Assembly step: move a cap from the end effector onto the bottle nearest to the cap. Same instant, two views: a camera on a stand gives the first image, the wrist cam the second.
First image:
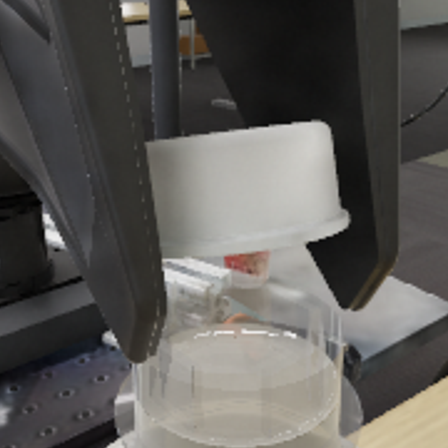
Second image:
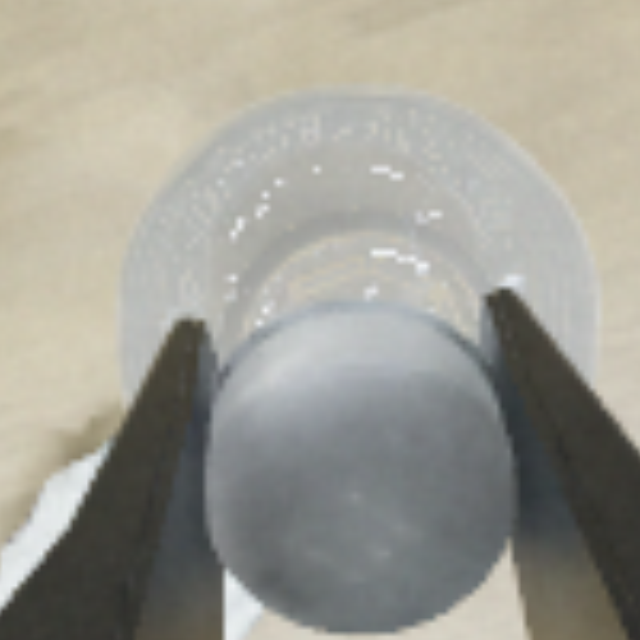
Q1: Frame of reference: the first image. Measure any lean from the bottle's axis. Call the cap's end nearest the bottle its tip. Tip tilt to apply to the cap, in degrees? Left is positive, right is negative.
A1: +6°
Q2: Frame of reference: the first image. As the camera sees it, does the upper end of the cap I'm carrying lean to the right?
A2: No
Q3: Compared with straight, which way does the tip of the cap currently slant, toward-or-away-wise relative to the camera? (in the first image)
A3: Toward the camera
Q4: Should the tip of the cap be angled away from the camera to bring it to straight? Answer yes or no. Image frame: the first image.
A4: yes
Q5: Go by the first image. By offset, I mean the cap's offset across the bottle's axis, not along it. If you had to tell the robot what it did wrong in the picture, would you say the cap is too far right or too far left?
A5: I'd say it's too far left.
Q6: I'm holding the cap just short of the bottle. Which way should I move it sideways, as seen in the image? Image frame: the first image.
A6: Right.
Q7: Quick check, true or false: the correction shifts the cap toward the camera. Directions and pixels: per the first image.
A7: True
